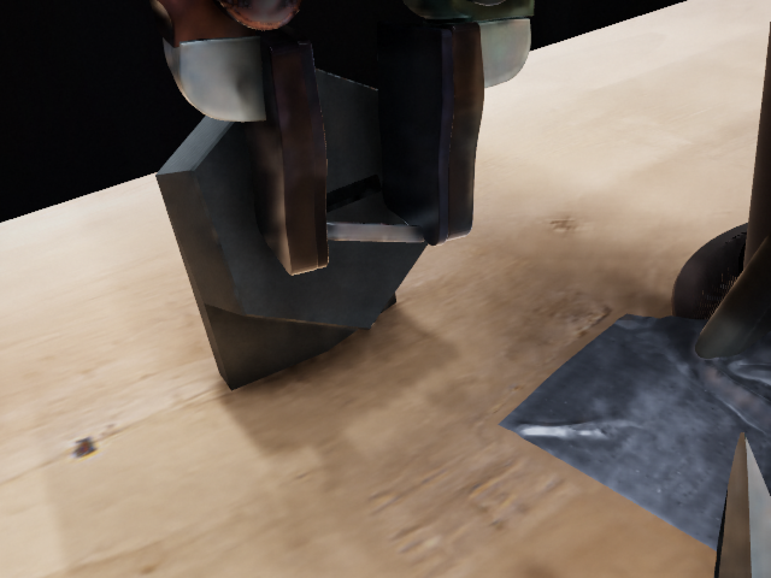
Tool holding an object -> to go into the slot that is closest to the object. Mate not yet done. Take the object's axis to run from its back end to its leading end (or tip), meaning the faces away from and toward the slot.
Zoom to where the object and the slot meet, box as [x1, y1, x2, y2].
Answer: [210, 160, 420, 370]
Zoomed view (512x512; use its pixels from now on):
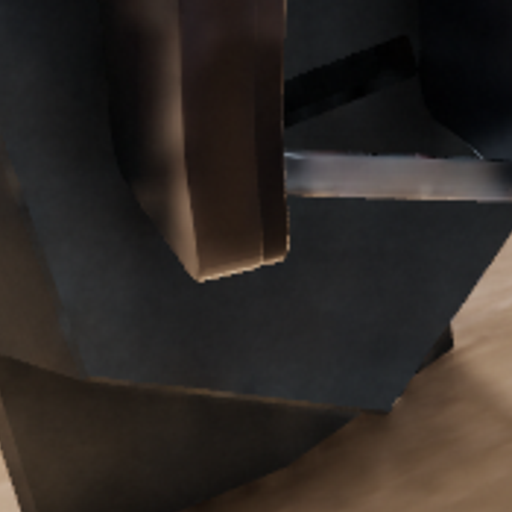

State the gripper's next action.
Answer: Turn the object 22° anticlockwise, as seen from its back end. Shift the object 5.3 mm toward the top of the picture and 1.3 mm further from the camera. Then push it straight in.

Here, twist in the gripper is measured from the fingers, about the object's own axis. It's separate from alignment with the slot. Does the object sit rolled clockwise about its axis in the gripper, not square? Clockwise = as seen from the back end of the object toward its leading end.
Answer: yes

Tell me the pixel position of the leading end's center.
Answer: (340, 171)

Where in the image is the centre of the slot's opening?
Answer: (293, 101)

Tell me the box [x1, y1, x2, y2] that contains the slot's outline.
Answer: [155, 33, 419, 174]

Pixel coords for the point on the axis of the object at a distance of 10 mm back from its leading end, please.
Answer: (413, 177)

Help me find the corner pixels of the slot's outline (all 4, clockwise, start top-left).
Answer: (155, 130), (407, 33), (419, 74), (170, 174)

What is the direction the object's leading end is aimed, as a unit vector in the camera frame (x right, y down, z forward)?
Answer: [-0.56, -0.12, 0.82]

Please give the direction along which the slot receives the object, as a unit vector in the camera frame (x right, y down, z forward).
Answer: [-0.55, -0.09, 0.83]

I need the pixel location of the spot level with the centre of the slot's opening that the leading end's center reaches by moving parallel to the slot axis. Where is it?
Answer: (278, 168)

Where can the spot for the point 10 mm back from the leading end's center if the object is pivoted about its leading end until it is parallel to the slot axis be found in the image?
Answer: (412, 174)

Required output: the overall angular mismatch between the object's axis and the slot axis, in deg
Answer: 1
